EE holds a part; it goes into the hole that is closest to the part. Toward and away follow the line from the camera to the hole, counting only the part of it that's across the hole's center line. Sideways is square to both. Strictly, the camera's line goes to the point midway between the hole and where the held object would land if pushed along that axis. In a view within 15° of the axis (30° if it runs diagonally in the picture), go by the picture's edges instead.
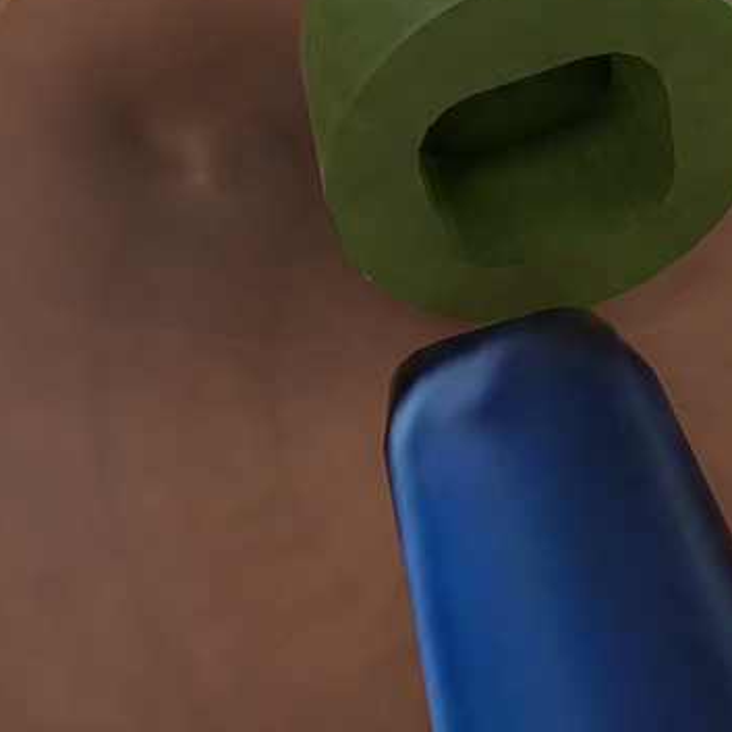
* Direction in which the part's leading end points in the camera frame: [-0.14, -0.73, 0.67]

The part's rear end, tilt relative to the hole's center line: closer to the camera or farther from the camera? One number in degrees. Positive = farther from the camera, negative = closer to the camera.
5.9
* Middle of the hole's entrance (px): (549, 169)
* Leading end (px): (503, 368)
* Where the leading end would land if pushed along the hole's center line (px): (441, 183)
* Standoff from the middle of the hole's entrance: 27 mm
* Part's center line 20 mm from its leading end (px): (569, 577)
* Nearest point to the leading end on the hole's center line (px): (634, 350)

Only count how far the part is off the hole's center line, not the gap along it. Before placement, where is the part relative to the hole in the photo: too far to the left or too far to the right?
It's too far to the left.

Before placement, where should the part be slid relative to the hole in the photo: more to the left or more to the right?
It should be slid more to the right.
